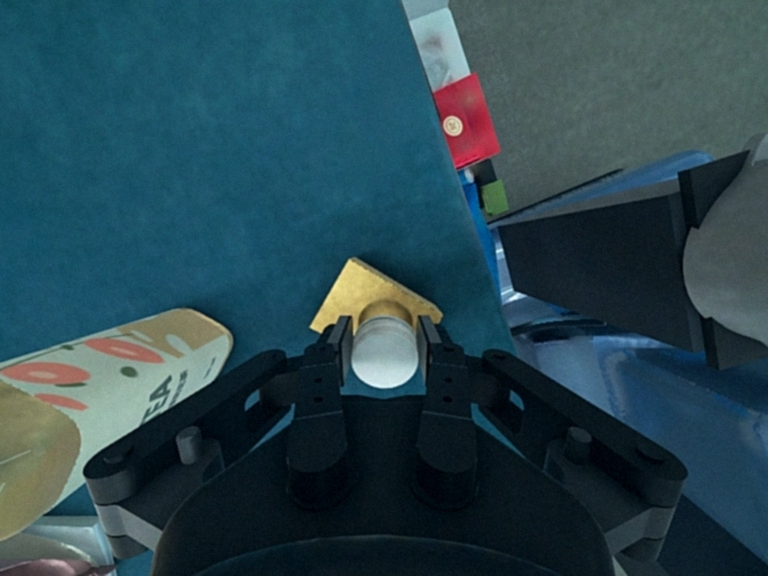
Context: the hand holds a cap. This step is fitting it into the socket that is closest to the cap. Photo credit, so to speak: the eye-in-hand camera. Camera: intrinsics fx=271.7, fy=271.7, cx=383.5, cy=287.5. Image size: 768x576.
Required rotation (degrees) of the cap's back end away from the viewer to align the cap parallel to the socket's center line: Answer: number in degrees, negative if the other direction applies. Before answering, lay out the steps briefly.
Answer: If it were straight, the cap would be seen about 20° from end-on
It's seen about 32° from end-on
Its back end leans 32 - 20 = 12° away from the viewer, so its leading end points toward the viewer
Answer: -12
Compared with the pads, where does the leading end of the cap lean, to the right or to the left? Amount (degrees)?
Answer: 0°
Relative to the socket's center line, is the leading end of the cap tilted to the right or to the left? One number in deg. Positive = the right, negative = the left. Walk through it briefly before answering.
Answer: Leading end at (384, 342)
10 mm back along its center line: (384, 352)
If it were straight, that would be at (384, 349)
The difference has a component of 0.1 px to the right
At about 1.78 px/mm, that's 0.1 / 1.78 = 0.1 mm
Its back end leans asin(0.1 / 10) = 1° that way, so its leading end points to the left
Answer: -1
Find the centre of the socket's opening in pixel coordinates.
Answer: (385, 326)
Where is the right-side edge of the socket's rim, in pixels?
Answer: (413, 327)
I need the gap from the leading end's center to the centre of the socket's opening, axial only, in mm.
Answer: 35.3
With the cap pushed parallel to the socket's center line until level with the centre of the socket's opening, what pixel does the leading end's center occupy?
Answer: (385, 325)
